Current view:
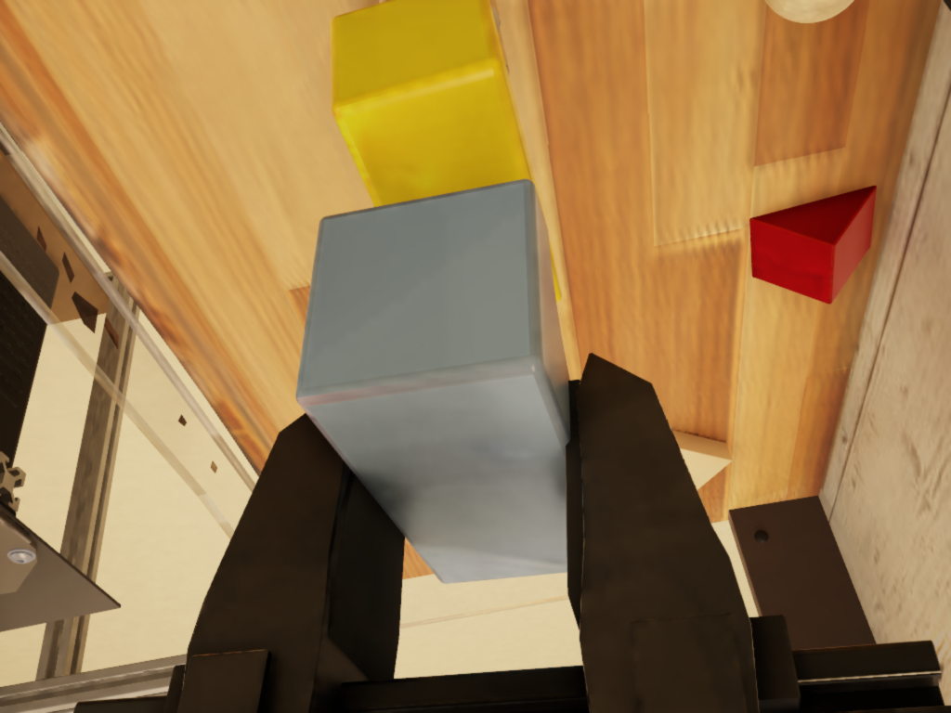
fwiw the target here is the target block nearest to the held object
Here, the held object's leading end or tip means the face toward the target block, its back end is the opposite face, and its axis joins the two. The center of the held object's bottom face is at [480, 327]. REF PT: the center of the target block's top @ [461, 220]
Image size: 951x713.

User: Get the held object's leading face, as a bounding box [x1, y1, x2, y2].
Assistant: [316, 172, 602, 433]
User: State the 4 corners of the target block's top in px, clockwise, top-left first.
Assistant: [327, 110], [502, 62], [565, 305], [431, 338]
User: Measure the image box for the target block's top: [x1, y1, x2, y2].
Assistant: [327, 62, 565, 338]
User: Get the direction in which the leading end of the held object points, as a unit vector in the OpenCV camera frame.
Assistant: [0.00, -0.82, 0.57]
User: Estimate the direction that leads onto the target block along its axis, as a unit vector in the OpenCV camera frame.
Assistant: [-0.11, -0.77, 0.62]
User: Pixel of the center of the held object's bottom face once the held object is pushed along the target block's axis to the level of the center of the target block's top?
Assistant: [460, 188]
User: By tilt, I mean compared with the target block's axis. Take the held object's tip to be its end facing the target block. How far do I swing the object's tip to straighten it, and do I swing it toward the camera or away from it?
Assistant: 3°, away from the camera
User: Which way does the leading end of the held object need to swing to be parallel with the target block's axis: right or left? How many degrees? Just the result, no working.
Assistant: Left, 7°
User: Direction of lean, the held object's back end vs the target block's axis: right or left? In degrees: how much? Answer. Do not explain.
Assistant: Left, 7°
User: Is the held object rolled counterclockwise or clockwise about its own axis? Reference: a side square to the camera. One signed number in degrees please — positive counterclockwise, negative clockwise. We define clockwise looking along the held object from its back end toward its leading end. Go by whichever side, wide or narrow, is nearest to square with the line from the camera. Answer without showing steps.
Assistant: 15
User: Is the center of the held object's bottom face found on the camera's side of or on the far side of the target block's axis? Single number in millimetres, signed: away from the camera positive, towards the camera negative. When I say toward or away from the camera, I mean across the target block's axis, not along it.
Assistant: -7.7
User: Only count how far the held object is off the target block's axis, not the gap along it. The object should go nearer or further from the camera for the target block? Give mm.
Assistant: Further, 7.7 mm.
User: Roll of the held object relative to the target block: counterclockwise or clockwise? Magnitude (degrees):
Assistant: Counterclockwise, 1°
